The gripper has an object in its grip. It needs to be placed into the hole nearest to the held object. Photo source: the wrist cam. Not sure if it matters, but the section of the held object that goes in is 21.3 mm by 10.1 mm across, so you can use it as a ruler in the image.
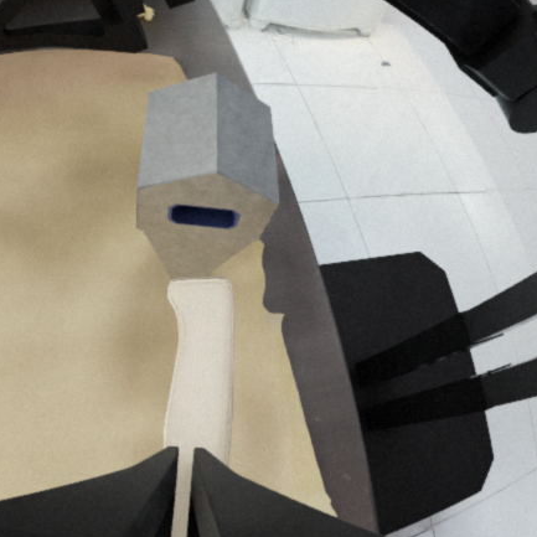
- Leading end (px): [201, 281]
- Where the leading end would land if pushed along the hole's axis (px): [204, 212]
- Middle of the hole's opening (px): [203, 217]

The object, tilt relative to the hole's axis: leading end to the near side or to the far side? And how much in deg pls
7° to the far side

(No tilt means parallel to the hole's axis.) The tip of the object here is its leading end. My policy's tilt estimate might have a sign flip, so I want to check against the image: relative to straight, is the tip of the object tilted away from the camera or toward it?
The tip is tilted away from the camera.

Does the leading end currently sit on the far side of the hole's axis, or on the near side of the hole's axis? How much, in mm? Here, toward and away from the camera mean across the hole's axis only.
3.3 mm to the near side

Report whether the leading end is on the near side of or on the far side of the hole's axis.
Near side
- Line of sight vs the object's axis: 61°
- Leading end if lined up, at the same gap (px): [201, 285]
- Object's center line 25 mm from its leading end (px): [198, 353]

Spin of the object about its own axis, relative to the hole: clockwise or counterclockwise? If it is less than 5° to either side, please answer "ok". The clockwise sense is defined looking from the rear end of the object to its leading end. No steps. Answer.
Counterclockwise

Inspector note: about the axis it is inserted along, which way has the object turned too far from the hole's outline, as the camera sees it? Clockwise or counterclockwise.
counterclockwise

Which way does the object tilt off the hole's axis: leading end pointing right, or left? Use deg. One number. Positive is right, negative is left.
0

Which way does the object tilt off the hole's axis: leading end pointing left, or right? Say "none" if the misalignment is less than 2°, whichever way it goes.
none

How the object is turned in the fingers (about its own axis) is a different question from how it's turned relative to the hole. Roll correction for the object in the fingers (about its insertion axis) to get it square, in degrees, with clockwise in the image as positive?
10°
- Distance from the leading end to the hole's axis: 3.3 mm
